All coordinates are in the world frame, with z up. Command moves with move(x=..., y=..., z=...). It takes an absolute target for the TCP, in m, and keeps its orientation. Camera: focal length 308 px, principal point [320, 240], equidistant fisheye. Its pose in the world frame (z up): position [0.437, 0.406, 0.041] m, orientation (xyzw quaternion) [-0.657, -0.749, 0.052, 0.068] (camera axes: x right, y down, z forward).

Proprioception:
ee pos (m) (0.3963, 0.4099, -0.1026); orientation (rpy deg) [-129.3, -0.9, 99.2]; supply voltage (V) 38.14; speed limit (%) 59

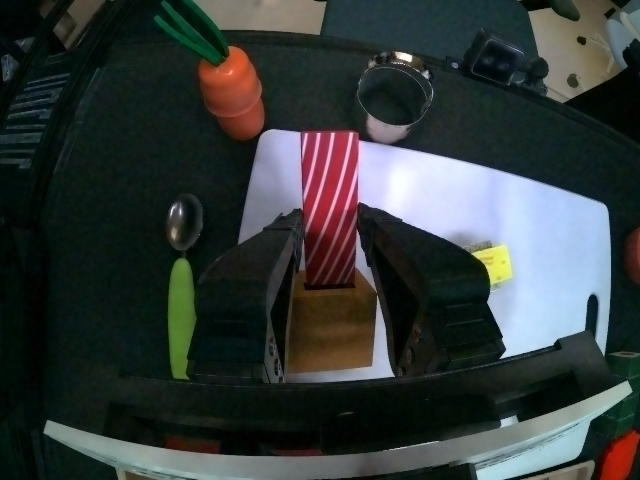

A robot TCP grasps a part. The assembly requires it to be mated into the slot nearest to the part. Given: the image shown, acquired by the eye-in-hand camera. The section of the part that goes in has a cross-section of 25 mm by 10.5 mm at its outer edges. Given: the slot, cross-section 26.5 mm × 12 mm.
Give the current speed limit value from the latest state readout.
59%
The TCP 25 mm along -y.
move(x=0.3963, y=0.3849, z=-0.1026)
